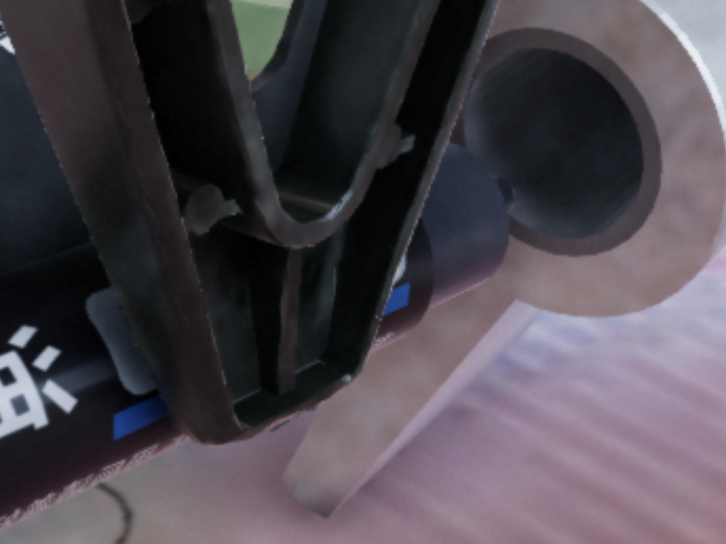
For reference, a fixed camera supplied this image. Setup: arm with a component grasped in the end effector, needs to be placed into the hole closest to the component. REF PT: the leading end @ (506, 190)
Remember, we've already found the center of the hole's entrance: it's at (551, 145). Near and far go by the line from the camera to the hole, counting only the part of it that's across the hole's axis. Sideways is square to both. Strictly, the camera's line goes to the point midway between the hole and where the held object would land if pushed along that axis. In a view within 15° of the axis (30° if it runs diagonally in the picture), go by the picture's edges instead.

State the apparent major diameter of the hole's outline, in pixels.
203 px
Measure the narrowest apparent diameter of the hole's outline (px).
163 px
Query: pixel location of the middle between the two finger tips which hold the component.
(149, 370)
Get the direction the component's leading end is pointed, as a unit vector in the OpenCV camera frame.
[0.54, -0.35, 0.76]
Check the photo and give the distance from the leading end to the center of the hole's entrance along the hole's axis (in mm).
2.6 mm
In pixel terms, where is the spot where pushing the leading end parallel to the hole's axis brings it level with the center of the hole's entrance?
(521, 178)
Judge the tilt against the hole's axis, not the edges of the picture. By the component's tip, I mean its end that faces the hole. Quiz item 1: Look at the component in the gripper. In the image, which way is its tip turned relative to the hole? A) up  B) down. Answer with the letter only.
B
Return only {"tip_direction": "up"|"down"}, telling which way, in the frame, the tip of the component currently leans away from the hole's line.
{"tip_direction": "down"}
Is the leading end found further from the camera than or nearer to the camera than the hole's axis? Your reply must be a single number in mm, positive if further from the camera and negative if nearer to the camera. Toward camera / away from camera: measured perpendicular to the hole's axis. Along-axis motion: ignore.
+4.4
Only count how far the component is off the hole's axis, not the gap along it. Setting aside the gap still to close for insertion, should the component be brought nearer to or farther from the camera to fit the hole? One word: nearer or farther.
nearer
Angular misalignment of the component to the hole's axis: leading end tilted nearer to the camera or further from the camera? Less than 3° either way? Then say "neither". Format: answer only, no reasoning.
neither
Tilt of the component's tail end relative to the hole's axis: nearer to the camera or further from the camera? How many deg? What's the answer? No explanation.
further, 1°
